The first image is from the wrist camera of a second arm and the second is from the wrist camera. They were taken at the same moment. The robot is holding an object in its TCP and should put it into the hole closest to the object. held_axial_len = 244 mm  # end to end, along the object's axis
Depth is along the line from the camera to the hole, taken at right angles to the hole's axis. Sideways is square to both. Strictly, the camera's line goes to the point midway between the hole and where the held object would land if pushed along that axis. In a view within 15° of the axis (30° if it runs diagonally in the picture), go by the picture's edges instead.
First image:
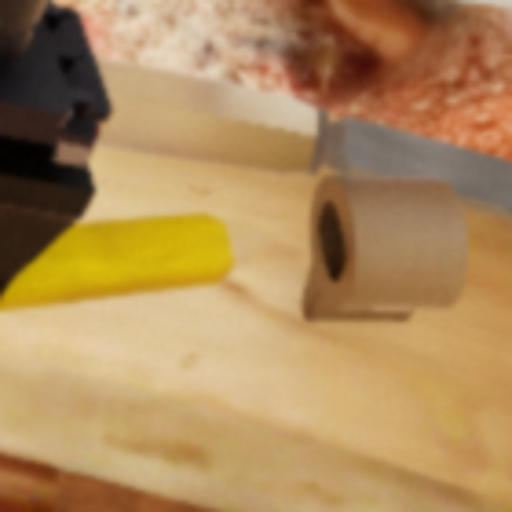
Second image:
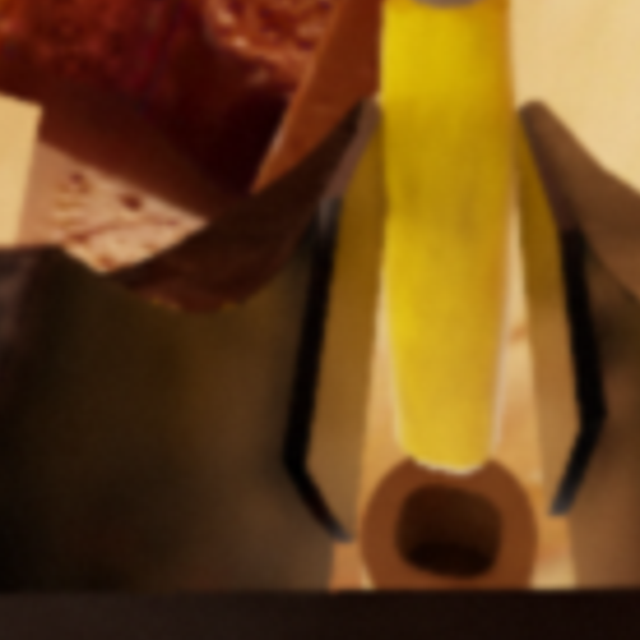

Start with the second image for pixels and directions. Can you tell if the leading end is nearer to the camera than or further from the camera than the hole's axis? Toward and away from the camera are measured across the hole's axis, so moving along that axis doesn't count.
Further
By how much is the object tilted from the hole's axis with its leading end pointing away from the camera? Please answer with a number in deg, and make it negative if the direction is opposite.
-5
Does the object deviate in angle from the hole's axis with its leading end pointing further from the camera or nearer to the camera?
Nearer
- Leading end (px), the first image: (229, 247)
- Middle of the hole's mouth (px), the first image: (331, 241)
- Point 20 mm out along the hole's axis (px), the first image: (270, 241)
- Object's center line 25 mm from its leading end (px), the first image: (149, 254)
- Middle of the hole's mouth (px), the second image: (448, 529)
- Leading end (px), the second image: (448, 444)
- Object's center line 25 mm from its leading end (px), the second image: (448, 368)
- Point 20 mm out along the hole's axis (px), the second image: (449, 485)
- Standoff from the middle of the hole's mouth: 33 mm
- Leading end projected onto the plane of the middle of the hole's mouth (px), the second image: (448, 519)
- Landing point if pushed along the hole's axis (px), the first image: (330, 247)
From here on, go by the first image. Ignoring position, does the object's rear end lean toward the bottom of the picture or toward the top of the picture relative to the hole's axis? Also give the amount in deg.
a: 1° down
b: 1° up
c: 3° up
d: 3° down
d
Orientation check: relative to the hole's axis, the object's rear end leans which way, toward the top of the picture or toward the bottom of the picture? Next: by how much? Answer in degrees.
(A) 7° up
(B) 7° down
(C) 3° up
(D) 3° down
D
